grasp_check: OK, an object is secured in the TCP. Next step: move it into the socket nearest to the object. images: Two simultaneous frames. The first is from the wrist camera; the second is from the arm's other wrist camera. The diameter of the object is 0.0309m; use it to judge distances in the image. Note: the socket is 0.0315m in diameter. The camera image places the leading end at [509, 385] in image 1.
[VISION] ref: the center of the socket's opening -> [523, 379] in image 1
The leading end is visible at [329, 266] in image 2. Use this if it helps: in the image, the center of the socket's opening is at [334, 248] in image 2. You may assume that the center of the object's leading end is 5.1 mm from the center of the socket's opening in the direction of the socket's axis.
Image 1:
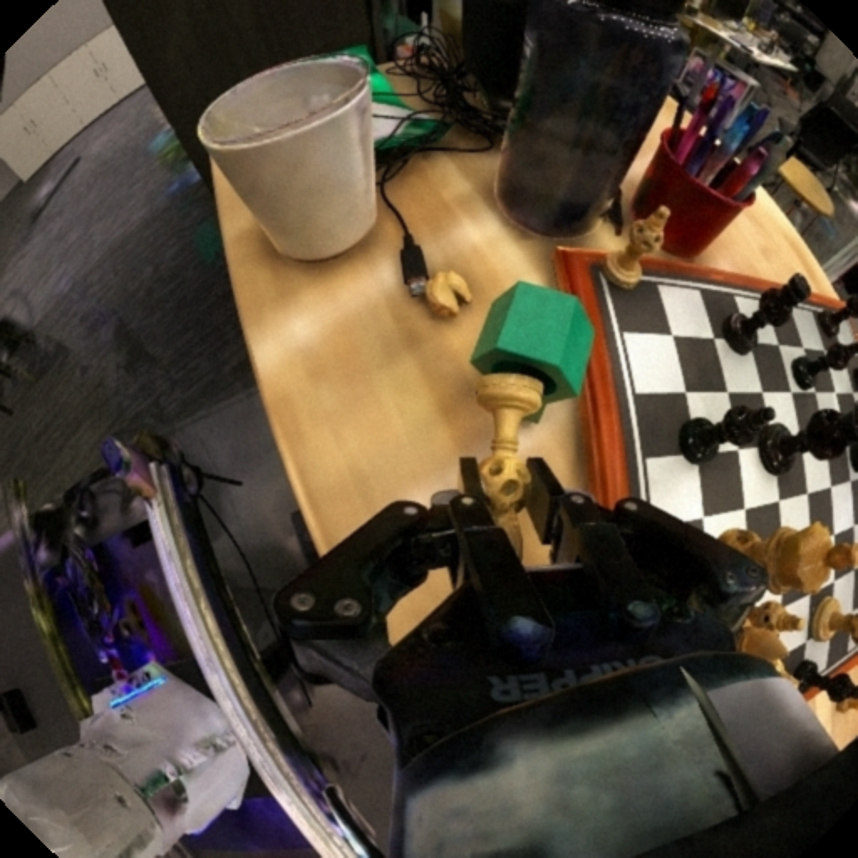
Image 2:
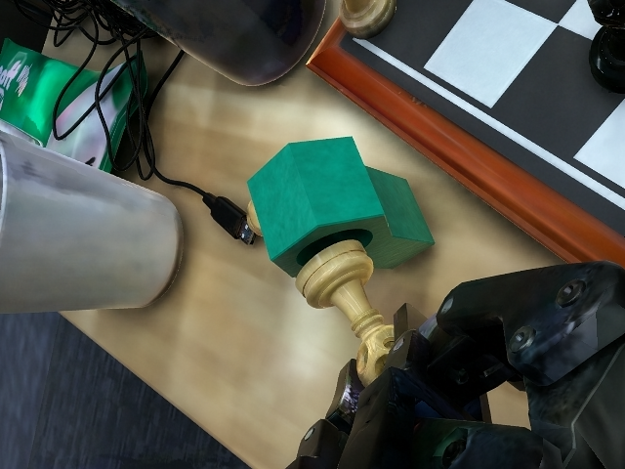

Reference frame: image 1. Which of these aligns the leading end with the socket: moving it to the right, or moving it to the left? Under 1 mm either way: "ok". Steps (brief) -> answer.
Leading end at [509, 385], socket at [523, 379]
Gap along the axis ≈ 5.1 mm
Pushed straight in, it lands at [512, 375]
Its miss has a component of 11.6 px to the left
Scale that way ≈ 2.21 px/mm
Offset = 11.6 / 2.21 = 5.2 mm
Answer: Right
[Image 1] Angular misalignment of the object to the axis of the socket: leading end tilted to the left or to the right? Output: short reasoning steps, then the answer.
Leading end at [509, 385]
50 mm back along its center line: [501, 498]
If it were straight, that would be at [471, 491]
The difference has a component of 30.9 px to the right
At about 2.36 px/mm, that's 30.9 / 2.36 = 13.1 mm
Its back end leans asin(13.1 / 50) = 15° that way, so its leading end points to the left
Answer: Left
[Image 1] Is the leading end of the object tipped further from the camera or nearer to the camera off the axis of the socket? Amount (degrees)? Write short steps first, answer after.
If it were straight, the object would be seen about 68° from end-on
It's seen about 71° from end-on
Its back end leans 71 - 68 = 3° further from the camera, so its leading end points nearer to the camera
Answer: 3 deg nearer
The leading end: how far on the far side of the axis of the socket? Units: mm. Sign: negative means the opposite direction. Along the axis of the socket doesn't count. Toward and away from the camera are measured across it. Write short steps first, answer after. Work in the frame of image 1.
Image 1: leading end at [509, 385], socket at [523, 379]
Image 2: leading end at [329, 266], socket at [334, 248]
Let g be the gap along the axis, d the offset away from image 1's camera, and s the offset to the right in image 1
s ≈ -5.3 mm
In image 1 it looks 4.8 mm out along the axis: 0.92 g + 0.4 d + 0.01 s = 4.8
In image 2 it looks -4.3 mm across the axis (right is positive): 0.52 d + 0.85 s = -4.3
Solving: g = 5.1 mm, d = 0.4 mm
Answer: +0.4
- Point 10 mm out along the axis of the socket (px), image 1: [517, 398]
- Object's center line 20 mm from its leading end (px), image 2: [357, 307]
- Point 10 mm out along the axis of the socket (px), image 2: [343, 272]
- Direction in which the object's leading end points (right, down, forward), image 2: [-0.50, -0.72, 0.48]
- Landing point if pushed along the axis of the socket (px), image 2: [325, 255]
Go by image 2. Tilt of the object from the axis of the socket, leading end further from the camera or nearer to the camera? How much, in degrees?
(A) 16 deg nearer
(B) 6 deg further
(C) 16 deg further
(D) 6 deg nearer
B
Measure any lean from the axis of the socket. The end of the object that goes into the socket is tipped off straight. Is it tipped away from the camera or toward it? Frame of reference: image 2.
away
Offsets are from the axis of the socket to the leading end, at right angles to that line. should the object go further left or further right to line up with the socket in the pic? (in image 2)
further right
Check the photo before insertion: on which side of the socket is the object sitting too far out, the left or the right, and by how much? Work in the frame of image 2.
The left, 4.3 mm
